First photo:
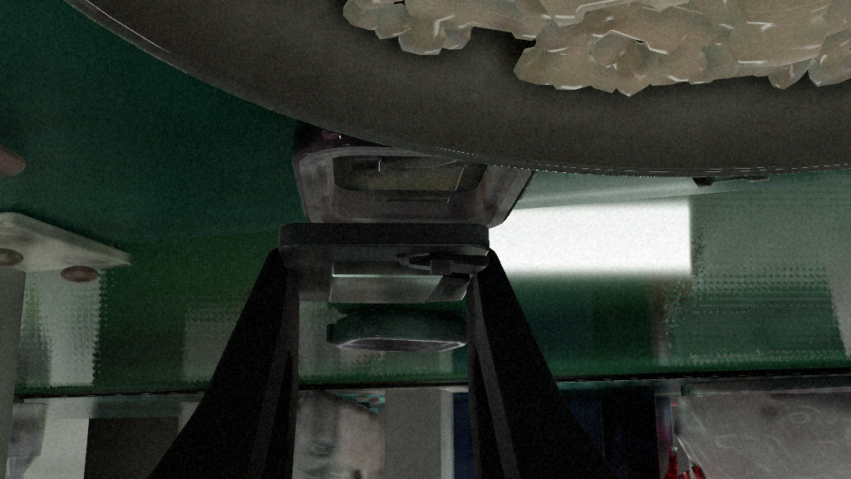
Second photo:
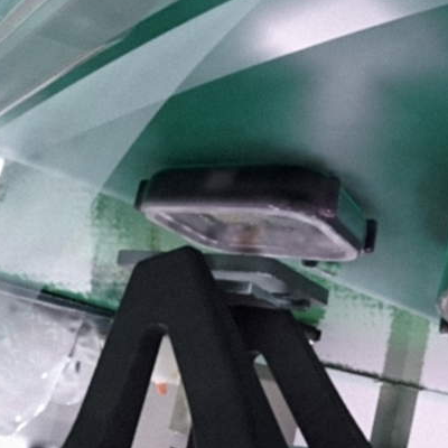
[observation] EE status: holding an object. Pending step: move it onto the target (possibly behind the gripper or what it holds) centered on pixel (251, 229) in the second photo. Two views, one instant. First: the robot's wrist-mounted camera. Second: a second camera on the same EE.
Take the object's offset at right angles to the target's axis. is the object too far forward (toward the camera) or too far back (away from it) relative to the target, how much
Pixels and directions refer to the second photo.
too far forward, 2.8 mm
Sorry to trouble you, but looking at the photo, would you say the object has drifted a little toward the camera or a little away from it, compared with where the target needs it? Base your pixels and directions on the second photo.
toward
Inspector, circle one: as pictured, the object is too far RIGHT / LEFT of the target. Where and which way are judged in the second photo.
Left
